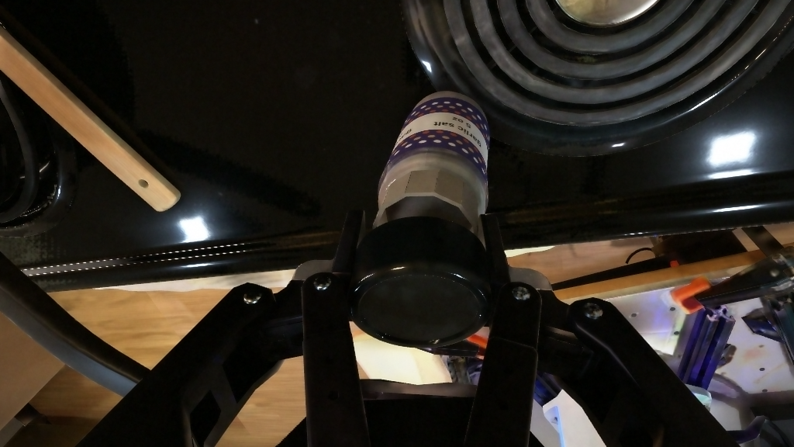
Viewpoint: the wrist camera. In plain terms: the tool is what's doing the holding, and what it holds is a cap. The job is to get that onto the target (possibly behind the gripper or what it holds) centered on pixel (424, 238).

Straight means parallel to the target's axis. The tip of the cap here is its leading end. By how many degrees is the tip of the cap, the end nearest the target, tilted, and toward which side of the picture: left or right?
7° to the left
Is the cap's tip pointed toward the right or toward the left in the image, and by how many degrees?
Toward the left, 7°
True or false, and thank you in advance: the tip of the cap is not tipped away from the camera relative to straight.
True
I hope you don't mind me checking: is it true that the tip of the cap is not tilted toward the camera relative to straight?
No
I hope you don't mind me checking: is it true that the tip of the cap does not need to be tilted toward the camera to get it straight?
Yes
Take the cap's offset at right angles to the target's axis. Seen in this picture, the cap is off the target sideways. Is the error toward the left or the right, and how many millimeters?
Toward the right, 0.7 mm
